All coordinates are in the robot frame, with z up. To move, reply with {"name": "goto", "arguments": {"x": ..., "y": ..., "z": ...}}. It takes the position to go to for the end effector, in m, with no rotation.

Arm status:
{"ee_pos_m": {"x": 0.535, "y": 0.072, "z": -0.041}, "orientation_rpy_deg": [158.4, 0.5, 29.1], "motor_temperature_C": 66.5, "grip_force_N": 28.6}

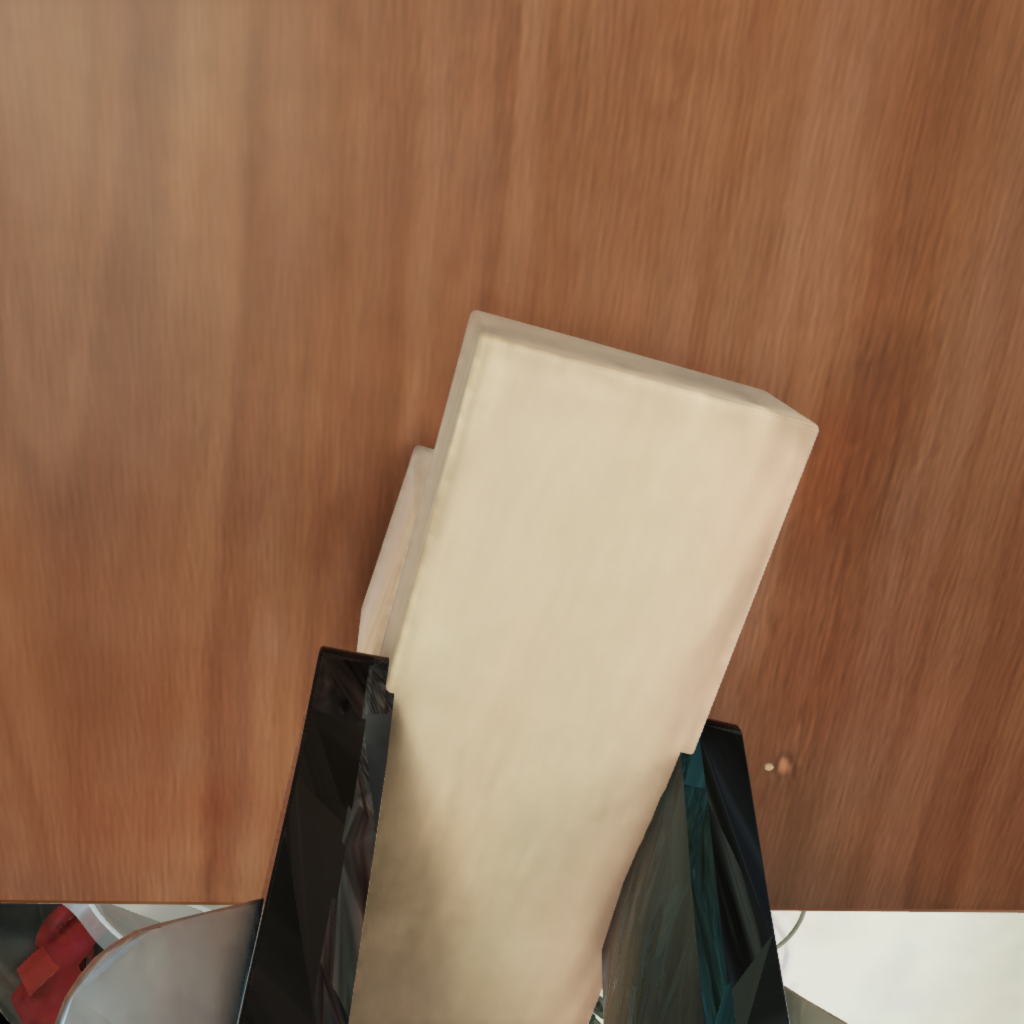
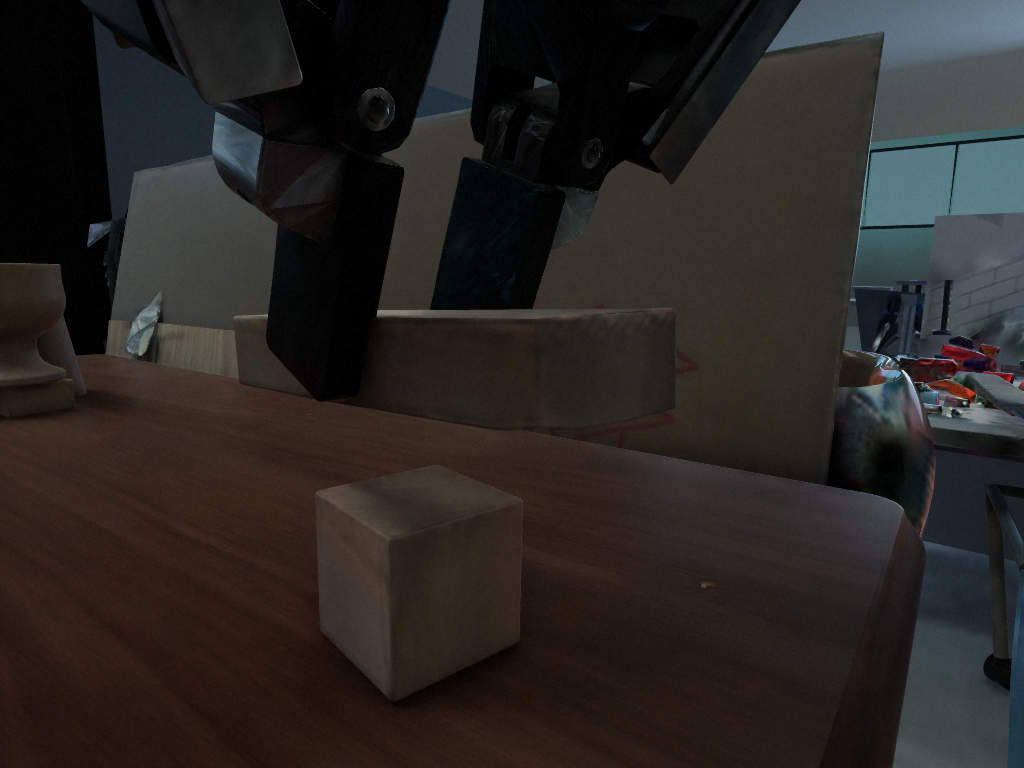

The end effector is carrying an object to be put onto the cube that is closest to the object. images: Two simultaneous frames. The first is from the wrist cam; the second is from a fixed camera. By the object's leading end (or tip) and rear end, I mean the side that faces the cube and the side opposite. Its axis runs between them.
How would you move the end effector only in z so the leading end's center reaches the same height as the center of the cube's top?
{"name": "goto", "arguments": {"x": 0.535, "y": 0.072, "z": -0.060}}
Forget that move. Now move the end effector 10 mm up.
{"name": "goto", "arguments": {"x": 0.535, "y": 0.072, "z": -0.031}}
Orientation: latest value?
[158.4, 0.5, 29.1]
